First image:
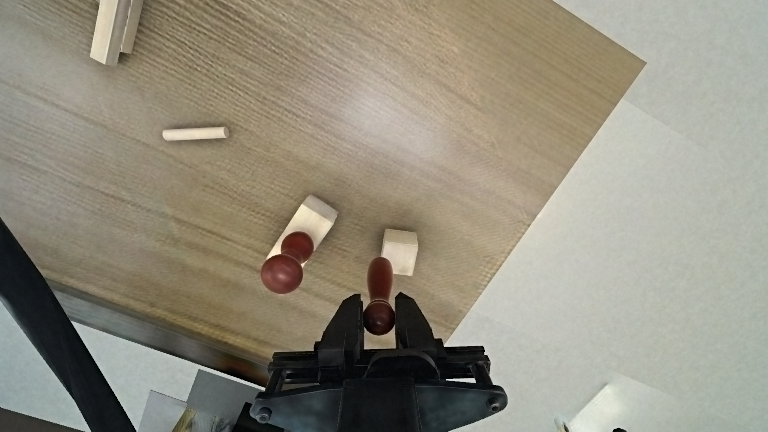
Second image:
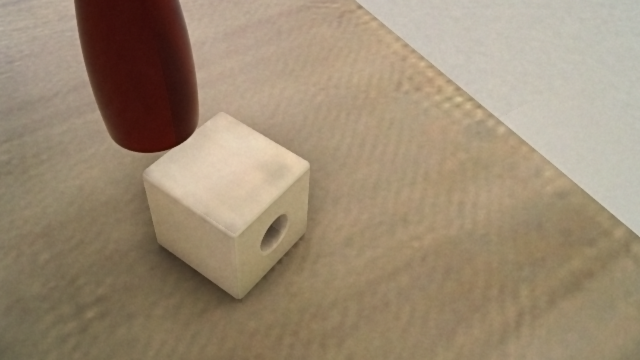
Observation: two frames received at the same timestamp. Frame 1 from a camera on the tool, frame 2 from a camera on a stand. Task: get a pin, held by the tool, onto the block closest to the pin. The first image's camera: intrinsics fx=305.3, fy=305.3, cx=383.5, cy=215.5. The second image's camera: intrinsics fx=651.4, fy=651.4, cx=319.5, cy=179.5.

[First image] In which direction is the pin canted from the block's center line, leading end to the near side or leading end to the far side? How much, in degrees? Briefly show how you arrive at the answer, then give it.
Leading end at (380,267)
50 mm back along its center line: (379,304)
If it were straight, that would be at (379,308)
The difference has a component of 4.0 px to the near side
At about 1.38 px/mm, that's 4.0 / 1.38 = 2.9 mm
Its rear end leans asin(2.9 / 50) = 3° that way, so its leading end points to the far side
Answer: far side, 3°

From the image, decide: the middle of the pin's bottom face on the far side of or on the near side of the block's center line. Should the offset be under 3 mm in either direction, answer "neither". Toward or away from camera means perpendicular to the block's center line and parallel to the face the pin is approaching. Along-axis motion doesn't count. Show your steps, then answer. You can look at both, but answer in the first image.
The first image: leading end at (380,267), block at (398,259)
The second image: leading end at (154,123), block at (227,166)
Let g be the gap along the axis, d the offset away from the first image's camera, and s the offset to the right in the first image
s ≈ -15.1 mm
In the first image it looks 4.3 mm out along the axis: 0.48 g + 0.88 d + 0.05 s = 4.3
In the second image it looks 9.1 mm out along the axis: 0.68 g - 0.4 d + 0.62 s = 9.1
Solving: g = 23.1 mm, d = -6.9 mm
Answer: near side
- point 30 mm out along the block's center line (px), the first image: (400,278)
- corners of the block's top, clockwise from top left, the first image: (384,241), (418,246), (412,276), (379,272)
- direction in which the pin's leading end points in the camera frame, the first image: [0.00, -0.29, 0.96]
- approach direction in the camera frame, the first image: [-0.01, -0.35, 0.94]
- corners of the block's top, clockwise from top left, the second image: (139,171), (221,107), (312,161), (234,235)
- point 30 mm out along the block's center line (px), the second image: (222,66)
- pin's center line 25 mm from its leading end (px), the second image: (129,14)
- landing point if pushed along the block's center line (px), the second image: (166,198)
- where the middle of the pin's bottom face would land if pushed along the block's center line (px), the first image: (380,253)

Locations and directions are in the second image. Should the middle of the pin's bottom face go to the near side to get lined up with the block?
no

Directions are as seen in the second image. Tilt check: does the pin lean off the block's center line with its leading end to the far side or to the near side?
near side

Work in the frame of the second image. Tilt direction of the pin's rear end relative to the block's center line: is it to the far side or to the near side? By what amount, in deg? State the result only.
far side, 2°
